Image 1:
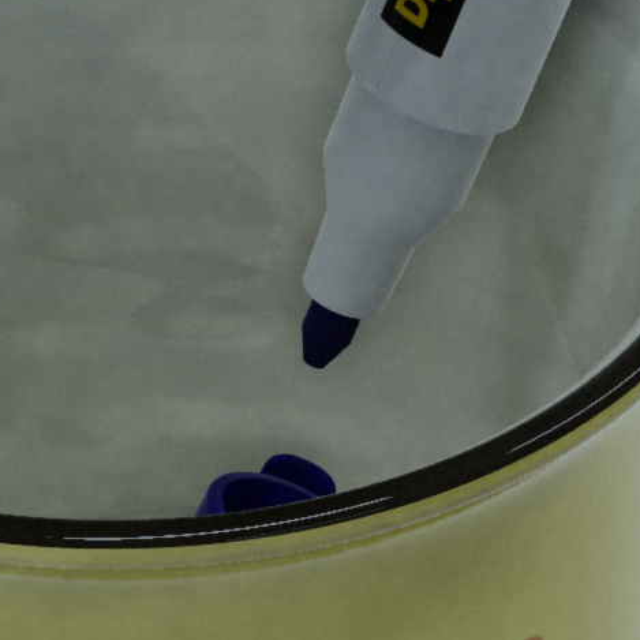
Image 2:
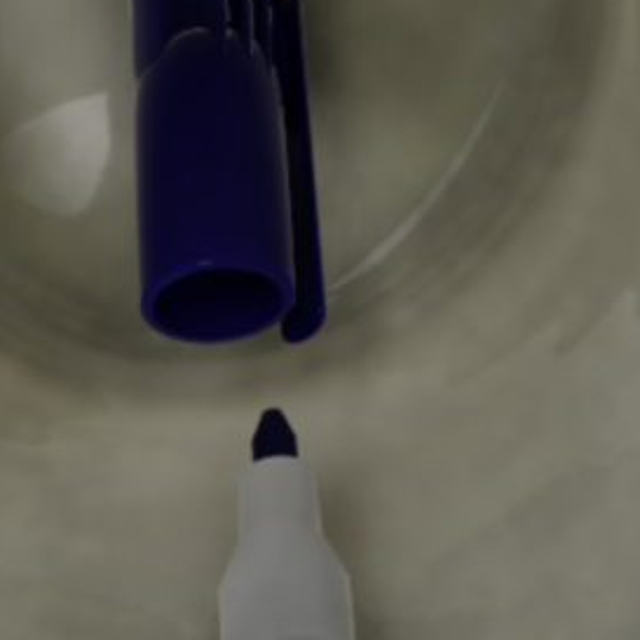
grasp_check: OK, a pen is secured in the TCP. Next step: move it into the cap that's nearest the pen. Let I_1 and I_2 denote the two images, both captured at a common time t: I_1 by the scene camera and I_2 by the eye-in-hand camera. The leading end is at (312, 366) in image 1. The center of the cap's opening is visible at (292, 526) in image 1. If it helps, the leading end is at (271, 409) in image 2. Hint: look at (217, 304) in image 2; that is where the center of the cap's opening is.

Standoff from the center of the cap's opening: 13 mm
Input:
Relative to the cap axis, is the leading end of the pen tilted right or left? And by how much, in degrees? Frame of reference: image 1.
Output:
Right, 5°
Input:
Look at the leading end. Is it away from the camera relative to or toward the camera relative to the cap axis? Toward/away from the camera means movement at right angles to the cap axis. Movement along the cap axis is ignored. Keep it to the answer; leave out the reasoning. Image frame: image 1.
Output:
Away
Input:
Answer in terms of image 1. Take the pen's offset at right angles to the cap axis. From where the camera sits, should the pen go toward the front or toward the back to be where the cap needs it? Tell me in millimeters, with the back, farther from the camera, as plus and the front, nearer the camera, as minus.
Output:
-2 mm
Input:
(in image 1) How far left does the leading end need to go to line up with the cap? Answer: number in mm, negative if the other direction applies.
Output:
-5
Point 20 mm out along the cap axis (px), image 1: (397, 338)
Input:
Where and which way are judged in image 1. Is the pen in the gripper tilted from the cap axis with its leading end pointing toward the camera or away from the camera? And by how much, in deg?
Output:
Away, 4°
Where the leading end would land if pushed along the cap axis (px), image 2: (264, 286)
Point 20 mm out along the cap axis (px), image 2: (227, 490)
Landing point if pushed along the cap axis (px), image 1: (244, 489)
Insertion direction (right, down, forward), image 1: [-0.42, 0.79, 0.44]
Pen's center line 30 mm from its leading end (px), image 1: (439, 67)
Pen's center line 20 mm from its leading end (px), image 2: (284, 592)
